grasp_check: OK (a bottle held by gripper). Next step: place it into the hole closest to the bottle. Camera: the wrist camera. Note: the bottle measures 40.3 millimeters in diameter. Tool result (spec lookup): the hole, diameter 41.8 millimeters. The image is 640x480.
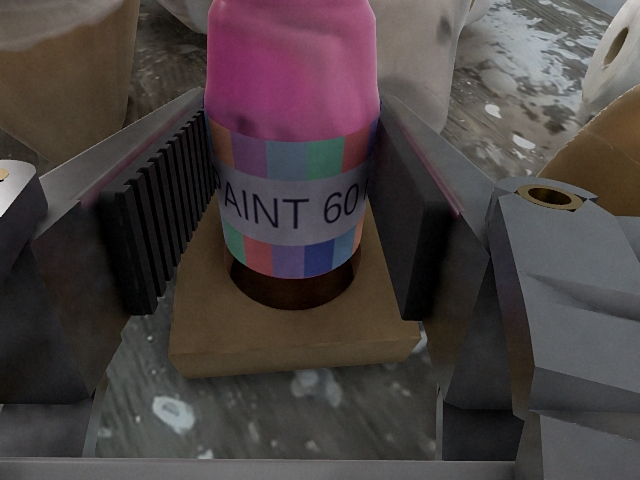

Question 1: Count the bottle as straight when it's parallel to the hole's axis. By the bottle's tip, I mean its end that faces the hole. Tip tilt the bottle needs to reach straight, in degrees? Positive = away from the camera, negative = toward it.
+12°

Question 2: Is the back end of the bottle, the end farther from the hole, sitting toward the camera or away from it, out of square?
Away from it

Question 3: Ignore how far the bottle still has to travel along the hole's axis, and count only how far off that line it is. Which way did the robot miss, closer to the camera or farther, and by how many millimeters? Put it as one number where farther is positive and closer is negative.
+2.4 mm

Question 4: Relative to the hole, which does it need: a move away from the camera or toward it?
toward

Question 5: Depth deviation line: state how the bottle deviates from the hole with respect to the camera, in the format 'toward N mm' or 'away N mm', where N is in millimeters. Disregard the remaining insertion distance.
away 2.4 mm
